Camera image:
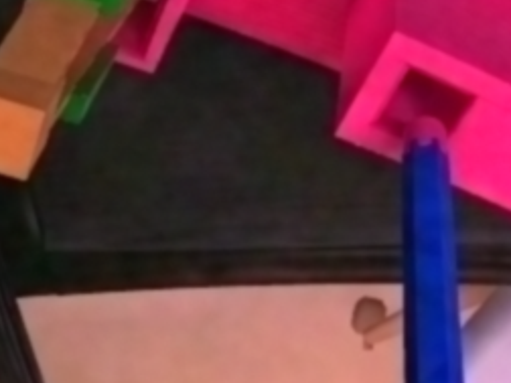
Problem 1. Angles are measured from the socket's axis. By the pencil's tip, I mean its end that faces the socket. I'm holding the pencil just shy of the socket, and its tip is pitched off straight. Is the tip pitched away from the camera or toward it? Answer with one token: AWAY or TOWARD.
TOWARD
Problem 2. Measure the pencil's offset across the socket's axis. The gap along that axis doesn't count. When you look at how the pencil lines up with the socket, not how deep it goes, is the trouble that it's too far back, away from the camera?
Yes
